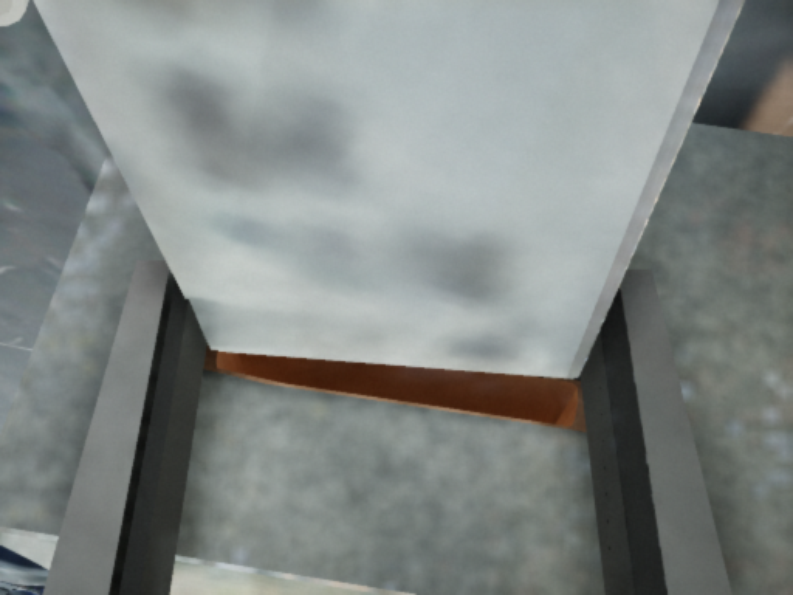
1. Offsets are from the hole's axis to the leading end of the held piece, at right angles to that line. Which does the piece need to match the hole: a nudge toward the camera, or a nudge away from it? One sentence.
It needs a nudge away from the camera.
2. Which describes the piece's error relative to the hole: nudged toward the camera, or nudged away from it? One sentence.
It's nudged toward the camera.
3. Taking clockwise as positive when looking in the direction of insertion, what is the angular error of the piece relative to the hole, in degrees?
-3°
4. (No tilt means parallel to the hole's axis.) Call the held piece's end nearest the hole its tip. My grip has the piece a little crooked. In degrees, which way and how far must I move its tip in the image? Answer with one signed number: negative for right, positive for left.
3°
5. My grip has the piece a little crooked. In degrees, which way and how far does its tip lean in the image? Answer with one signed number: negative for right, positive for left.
-3°
